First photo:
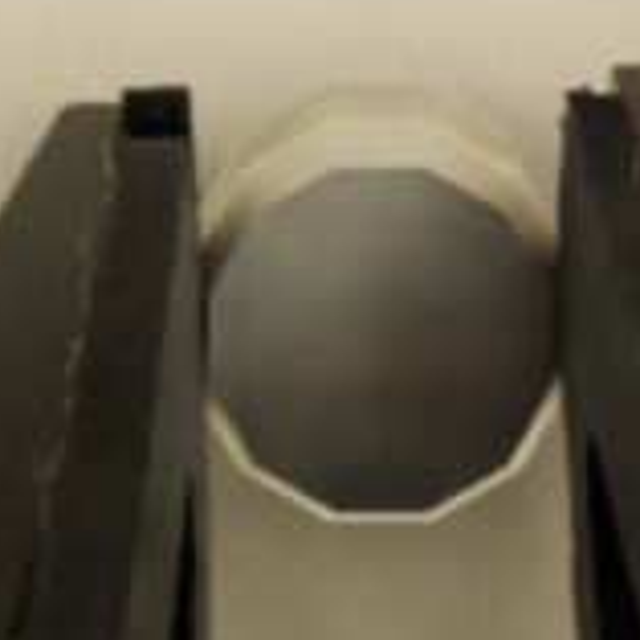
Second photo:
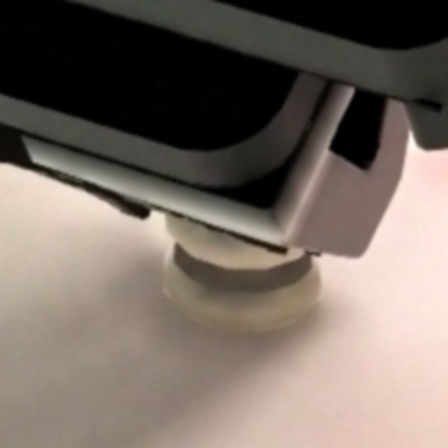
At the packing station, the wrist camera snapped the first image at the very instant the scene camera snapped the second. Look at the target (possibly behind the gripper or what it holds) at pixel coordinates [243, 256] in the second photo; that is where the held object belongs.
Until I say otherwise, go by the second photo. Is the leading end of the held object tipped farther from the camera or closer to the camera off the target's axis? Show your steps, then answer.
Leading end at (245, 228)
10 mm back along its center line: (245, 145)
If it were straight, that would be at (248, 142)
The difference has a component of 2.9 px closer to the camera
At about 4.96 px/mm, that's 2.9 / 4.96 = 0.6 mm
Its back end leans asin(0.6 / 10) = 3° that way, so its leading end points farther from the camera
Final answer: farther

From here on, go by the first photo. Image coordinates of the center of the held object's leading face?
(377, 301)

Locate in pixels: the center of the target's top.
(377, 285)

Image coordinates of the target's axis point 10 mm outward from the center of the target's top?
(383, 355)

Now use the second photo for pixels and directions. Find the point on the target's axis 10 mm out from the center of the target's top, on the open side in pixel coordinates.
(246, 172)

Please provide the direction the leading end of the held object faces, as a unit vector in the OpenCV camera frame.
[-0.12, 0.77, 0.63]

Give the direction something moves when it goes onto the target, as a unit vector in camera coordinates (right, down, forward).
[-0.14, 0.80, 0.58]

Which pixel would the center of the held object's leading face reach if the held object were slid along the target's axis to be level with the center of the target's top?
(244, 255)

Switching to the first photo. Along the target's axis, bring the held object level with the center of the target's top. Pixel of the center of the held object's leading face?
(375, 279)

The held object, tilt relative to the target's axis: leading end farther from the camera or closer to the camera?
closer

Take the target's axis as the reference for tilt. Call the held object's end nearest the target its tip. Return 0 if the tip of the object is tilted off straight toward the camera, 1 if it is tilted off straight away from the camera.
0
